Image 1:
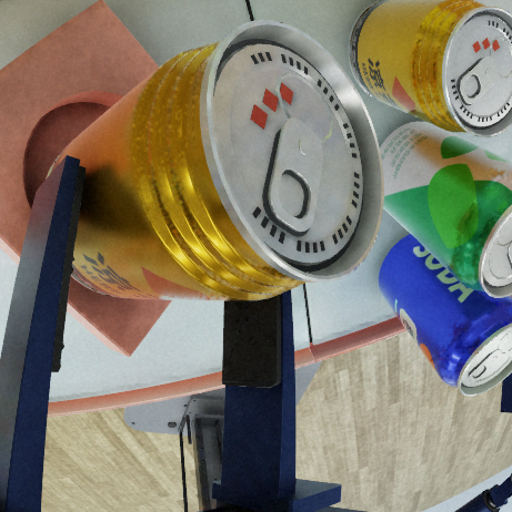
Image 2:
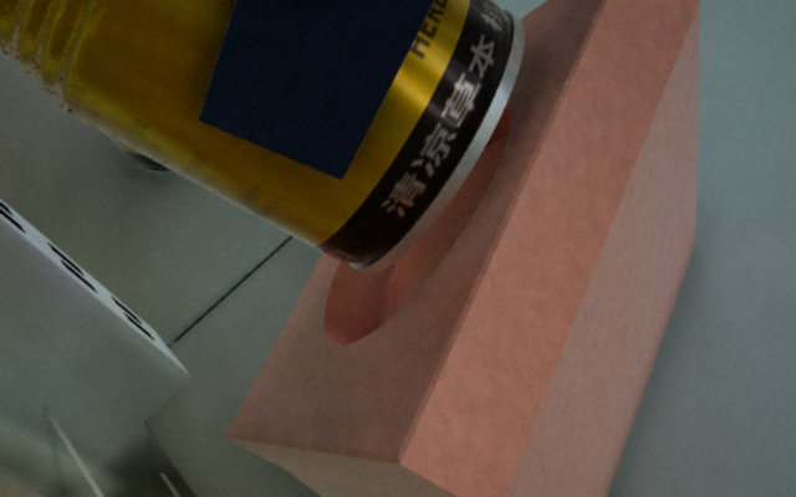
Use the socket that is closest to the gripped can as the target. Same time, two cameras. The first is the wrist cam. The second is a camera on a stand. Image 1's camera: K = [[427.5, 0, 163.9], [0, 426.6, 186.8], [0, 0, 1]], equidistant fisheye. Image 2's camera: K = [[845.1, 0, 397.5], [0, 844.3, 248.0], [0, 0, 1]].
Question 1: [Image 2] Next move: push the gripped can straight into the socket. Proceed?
No. Swing the gripped can's tail end 4° toward the top of the picture, pivoting on its leading end. Shift the gripped can 15 mm toward the bottom of the picture and 1 mm to the far side. Then guide it straight in.
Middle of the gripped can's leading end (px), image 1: (123, 211)
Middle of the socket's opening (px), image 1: (108, 174)
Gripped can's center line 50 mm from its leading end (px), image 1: (202, 183)
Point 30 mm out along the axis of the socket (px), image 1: (146, 159)
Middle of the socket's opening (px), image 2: (410, 213)
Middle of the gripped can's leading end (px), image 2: (434, 145)
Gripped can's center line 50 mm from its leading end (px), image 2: (234, 23)
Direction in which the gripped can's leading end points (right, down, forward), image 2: [0.84, 0.47, 0.28]
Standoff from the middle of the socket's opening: 5 mm
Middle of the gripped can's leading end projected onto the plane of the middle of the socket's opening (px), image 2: (451, 157)
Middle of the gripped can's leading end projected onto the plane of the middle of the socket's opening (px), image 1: (117, 212)
